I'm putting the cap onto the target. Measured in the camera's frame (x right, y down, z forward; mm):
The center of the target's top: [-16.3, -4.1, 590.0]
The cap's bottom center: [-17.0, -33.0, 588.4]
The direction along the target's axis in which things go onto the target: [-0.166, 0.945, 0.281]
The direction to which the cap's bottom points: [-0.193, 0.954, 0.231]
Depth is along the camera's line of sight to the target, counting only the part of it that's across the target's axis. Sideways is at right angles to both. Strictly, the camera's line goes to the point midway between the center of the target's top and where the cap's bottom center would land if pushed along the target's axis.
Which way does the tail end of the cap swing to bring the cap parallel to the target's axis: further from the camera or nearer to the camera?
Nearer
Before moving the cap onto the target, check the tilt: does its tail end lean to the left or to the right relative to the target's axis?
Right
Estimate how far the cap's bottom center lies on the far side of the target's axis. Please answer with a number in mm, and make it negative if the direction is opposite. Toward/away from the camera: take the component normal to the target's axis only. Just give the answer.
6.6
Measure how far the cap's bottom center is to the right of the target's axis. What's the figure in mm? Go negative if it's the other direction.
-5.4
